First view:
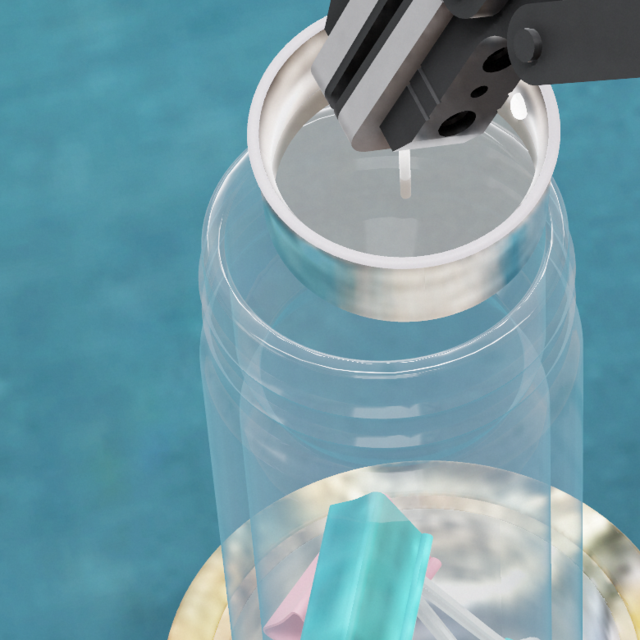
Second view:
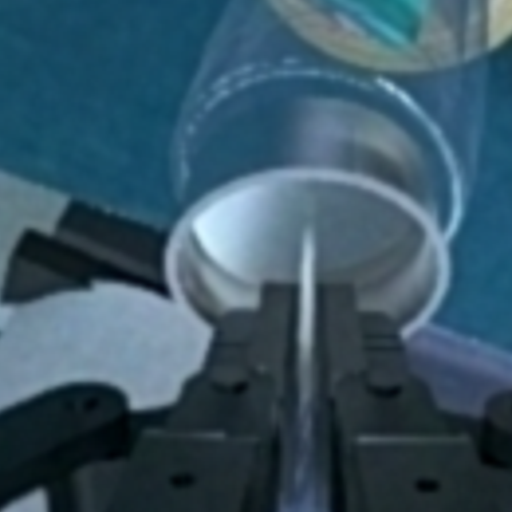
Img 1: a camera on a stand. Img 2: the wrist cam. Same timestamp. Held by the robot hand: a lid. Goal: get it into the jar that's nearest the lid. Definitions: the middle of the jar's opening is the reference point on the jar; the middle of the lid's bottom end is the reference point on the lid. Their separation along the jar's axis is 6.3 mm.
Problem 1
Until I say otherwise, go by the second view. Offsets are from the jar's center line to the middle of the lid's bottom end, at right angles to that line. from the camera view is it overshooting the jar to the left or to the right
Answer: to the left

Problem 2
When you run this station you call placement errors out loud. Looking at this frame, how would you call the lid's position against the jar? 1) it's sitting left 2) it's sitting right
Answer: 1

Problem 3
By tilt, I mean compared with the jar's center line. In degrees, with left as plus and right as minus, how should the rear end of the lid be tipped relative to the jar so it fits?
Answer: +10°

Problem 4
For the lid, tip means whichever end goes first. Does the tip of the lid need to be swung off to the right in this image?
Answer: Yes.

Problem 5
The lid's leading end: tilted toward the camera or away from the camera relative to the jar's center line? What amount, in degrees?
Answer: 2° toward

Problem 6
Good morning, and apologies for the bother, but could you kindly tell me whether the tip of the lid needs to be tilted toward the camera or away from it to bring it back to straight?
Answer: Away

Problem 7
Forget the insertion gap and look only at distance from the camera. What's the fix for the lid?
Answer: Move it away from the camera.

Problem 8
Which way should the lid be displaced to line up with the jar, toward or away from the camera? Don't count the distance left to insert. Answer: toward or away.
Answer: away

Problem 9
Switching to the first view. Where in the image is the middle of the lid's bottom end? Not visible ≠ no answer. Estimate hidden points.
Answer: [405, 196]

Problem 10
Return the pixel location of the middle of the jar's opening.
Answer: [384, 230]

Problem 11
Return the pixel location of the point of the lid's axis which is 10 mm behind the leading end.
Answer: [404, 166]

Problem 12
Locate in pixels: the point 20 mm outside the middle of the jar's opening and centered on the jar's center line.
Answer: [380, 152]

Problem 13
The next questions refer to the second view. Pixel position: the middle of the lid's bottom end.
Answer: [308, 194]

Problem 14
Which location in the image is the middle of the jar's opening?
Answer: [315, 191]

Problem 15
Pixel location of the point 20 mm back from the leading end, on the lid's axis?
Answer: [307, 270]

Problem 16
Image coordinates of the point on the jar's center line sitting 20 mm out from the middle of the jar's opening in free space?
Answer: [296, 257]

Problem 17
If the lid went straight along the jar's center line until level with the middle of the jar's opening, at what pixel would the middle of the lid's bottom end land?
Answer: [314, 174]

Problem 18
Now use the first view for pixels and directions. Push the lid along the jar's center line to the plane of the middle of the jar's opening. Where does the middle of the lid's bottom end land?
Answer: [407, 220]

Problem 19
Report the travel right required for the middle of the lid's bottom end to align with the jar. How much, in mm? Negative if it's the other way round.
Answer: -3.9

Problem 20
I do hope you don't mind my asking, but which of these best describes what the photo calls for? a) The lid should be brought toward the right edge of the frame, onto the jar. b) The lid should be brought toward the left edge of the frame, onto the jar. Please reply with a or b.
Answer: b
